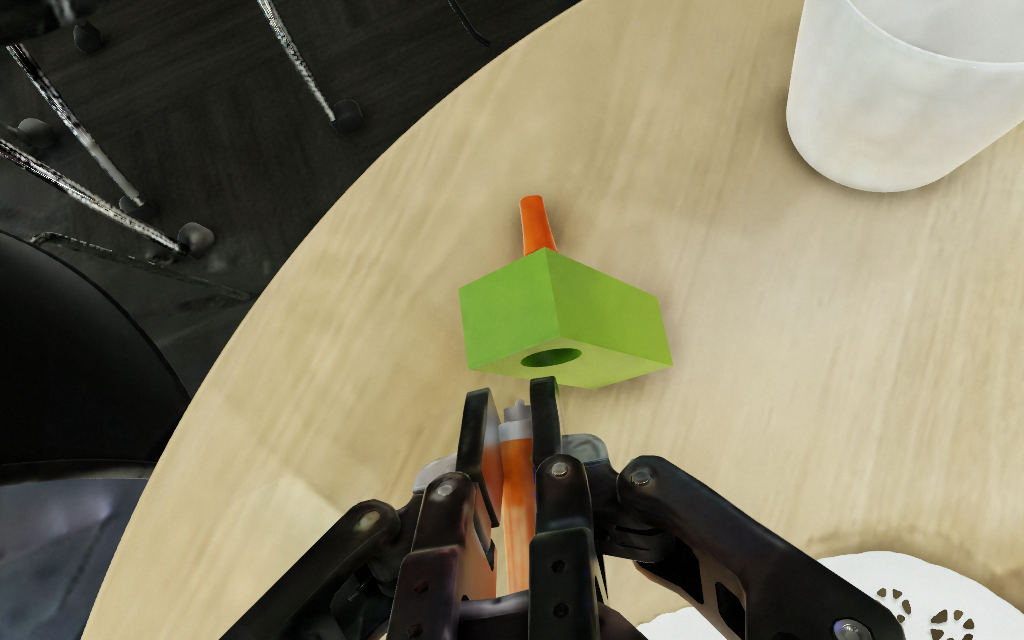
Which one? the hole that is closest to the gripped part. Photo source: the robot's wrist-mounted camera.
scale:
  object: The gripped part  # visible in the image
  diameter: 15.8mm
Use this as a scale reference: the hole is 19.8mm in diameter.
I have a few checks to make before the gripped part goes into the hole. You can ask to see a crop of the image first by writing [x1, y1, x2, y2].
[340, 300, 650, 610]
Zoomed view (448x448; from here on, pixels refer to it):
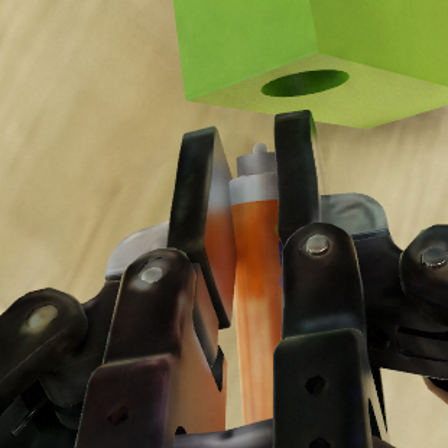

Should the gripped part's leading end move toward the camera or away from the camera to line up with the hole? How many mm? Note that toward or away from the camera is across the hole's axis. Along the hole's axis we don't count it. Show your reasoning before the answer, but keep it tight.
Leading end at (259,142), hole at (305,83)
Gap along the axis ≈ 11.1 mm
Pushed straight in, it lands at (252,93)
Its miss has a component of 1.2 px away from the camera
Scale that way ≈ 1.17 px/mm
Offset = 1.2 / 1.17 = 1.0 mm
So: toward, 1.0 mm

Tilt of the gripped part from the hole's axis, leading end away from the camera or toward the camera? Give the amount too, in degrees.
0°

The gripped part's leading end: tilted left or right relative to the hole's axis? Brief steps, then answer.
Leading end at (259,142)
30 mm back along its center line: (271,286)
If it were straight, that would be at (281,284)
The difference has a component of 9.6 px left
At about 4.85 px/mm, that's 9.6 / 4.85 = 2.0 mm
Its tail end leans asin(2.0 / 30) = 4° that way, so its leading end points right
So: right
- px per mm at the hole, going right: 4.6
